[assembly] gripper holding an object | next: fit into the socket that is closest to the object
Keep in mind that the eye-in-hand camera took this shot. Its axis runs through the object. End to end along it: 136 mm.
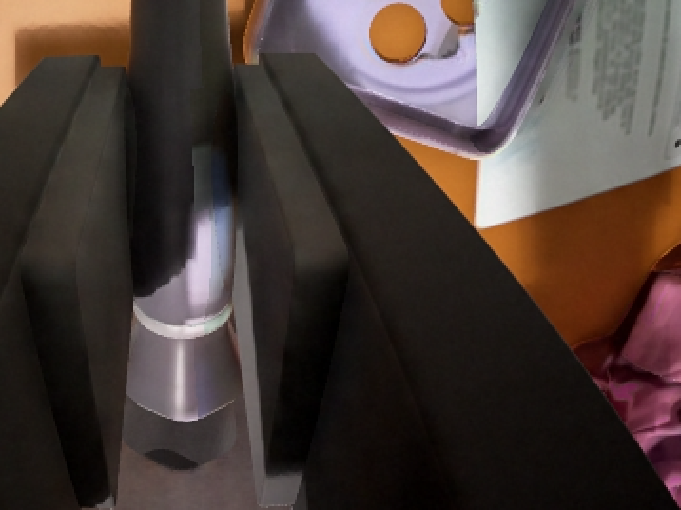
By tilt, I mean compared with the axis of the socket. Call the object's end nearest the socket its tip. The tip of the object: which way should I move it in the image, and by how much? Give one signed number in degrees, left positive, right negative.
8°

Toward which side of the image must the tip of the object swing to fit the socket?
Left
